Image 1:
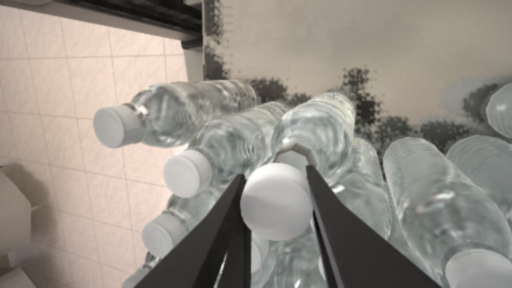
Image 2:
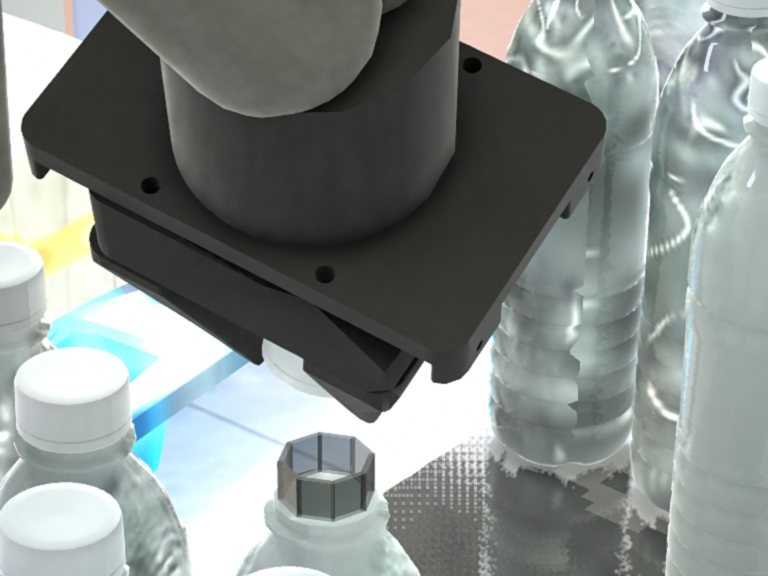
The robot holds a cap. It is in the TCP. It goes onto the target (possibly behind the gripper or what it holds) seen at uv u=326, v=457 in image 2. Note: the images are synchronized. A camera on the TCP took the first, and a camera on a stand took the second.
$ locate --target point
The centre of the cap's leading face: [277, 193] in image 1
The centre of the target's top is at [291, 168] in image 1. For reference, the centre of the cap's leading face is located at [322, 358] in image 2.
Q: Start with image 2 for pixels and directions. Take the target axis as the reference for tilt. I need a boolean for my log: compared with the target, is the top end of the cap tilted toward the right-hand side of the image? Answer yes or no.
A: yes
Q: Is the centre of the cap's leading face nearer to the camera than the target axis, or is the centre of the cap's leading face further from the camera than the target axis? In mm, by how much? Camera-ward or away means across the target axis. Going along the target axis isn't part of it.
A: 1.4 mm nearer
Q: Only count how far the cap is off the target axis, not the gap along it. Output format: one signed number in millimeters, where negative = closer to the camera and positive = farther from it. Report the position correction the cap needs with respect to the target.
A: 1.4
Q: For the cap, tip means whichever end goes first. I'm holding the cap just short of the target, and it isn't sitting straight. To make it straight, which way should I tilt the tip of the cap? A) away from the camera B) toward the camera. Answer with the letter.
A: B
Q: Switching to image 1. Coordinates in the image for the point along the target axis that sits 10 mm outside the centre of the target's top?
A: [287, 175]
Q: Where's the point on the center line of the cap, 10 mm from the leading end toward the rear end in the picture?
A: [276, 205]
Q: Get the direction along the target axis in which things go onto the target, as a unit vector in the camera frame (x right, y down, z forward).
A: [0.35, -0.24, 0.90]
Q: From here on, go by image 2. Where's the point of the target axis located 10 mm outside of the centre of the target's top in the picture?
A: [326, 421]
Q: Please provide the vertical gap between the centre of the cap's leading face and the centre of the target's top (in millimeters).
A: 27.7
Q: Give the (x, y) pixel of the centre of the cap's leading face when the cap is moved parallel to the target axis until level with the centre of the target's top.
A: [322, 460]
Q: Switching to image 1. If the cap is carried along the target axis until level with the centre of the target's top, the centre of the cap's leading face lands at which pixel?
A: [292, 171]
